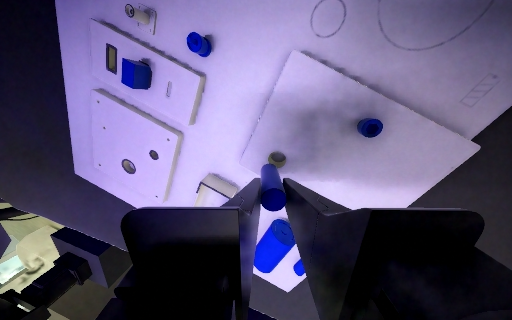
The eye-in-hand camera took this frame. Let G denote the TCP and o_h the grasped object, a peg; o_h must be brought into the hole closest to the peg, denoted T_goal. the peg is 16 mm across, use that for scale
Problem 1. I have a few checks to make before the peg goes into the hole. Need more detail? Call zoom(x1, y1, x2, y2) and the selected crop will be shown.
zoom(210, 110, 310, 210)
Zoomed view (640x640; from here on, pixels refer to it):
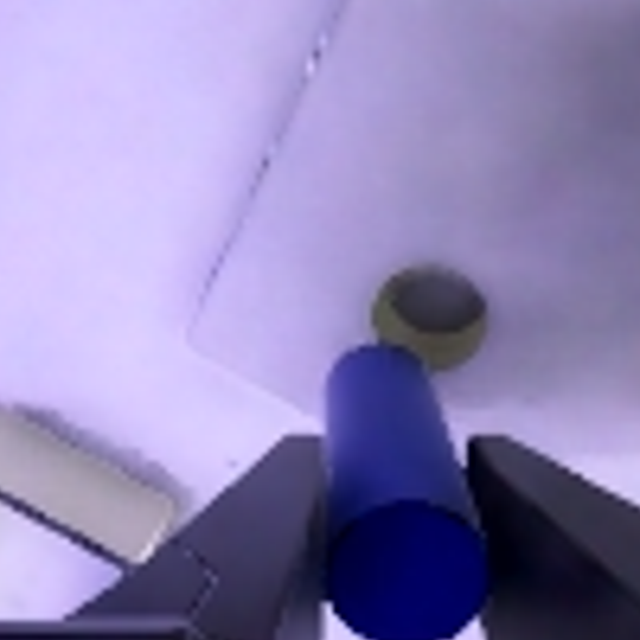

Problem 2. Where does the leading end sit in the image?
(378, 394)

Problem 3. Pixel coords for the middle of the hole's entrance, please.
(428, 319)

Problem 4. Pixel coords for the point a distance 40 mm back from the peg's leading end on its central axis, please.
(400, 529)

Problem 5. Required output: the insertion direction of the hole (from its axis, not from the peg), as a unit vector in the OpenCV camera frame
[0.22, -0.37, 0.90]

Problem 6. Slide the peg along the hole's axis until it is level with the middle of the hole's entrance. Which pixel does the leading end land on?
(386, 368)

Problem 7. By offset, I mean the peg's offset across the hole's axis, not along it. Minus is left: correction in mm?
3.8 mm

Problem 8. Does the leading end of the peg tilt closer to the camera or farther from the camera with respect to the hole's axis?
Farther

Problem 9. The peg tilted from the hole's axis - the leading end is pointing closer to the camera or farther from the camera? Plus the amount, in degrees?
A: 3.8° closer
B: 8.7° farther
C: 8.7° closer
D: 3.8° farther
B

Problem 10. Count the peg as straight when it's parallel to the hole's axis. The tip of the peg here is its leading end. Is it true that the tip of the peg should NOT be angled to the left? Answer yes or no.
yes

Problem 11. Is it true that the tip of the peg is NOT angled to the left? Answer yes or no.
no

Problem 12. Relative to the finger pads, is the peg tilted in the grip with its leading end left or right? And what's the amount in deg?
Right, 1.5°

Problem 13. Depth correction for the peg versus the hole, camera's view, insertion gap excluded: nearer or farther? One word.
nearer

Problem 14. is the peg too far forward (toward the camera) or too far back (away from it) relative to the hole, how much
too far back, 9.6 mm
